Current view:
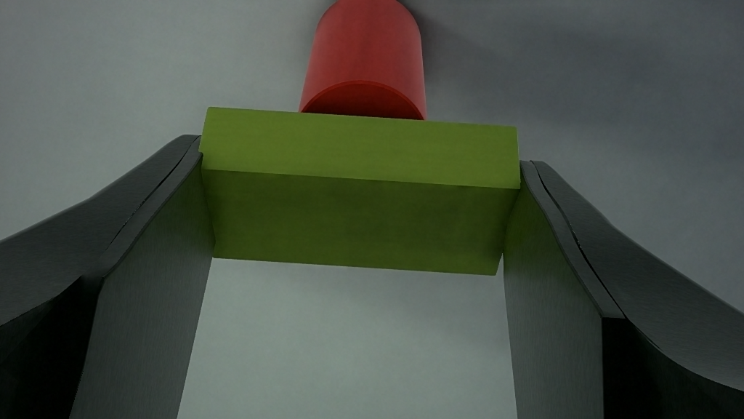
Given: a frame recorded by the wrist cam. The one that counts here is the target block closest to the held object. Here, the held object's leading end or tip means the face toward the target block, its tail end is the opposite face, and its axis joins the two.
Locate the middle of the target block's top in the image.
[360, 144]

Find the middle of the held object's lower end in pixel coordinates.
[360, 164]

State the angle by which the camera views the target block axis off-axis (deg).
27 deg

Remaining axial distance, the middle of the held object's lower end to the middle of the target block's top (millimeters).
7.3 mm

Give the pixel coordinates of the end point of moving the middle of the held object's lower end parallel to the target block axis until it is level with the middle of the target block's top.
[361, 145]

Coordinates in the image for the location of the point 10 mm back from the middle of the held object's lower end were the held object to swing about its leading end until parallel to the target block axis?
[358, 193]

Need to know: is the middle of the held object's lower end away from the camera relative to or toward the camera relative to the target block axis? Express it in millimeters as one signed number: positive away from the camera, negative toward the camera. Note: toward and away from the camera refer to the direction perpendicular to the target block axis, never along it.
0.2

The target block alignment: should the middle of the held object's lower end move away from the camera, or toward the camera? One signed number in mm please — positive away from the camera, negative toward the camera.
-0.2

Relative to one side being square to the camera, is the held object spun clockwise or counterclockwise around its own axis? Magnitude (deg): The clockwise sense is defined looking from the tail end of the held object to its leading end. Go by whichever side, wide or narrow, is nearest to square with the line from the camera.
Counterclockwise, 1 deg

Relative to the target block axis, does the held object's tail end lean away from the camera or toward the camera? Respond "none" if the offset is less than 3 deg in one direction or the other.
Away

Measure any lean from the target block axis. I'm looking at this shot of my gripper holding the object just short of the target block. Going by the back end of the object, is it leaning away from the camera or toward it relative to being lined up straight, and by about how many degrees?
Away from the camera, 23°

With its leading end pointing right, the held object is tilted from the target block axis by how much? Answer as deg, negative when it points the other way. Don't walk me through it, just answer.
0
